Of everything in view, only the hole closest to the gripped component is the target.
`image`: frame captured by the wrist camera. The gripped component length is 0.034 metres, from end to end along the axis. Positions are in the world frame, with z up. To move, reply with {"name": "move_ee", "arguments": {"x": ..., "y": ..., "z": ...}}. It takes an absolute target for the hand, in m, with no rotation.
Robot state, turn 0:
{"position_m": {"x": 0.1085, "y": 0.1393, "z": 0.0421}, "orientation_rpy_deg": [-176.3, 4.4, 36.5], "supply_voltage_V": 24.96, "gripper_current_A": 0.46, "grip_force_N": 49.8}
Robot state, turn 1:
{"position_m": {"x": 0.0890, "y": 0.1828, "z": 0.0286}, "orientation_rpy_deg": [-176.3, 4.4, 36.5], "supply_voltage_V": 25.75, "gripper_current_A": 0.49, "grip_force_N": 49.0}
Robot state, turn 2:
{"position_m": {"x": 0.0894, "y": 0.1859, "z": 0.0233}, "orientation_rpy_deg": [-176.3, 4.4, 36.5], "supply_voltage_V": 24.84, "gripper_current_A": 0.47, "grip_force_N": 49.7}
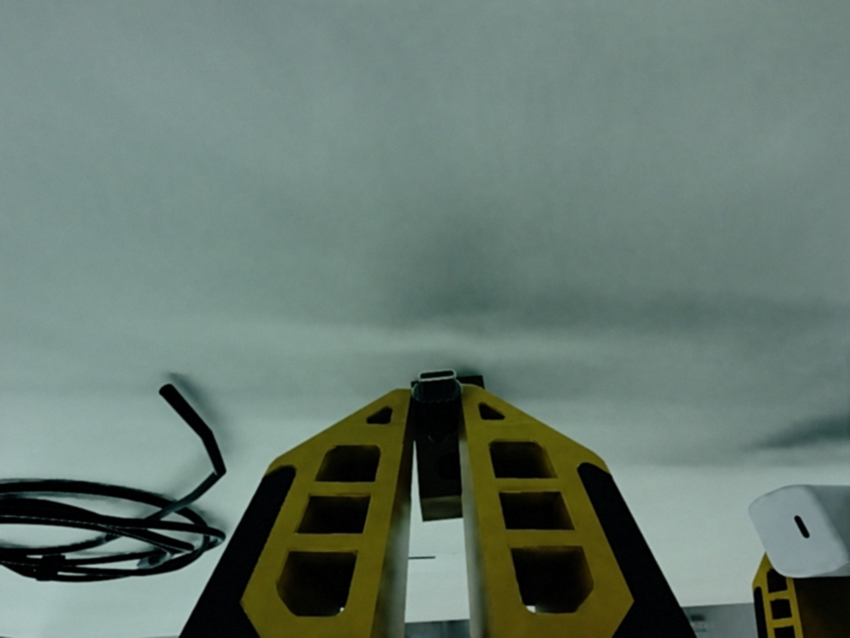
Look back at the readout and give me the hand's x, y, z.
{"x": 0.0894, "y": 0.1859, "z": 0.0233}
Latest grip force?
49.7 N
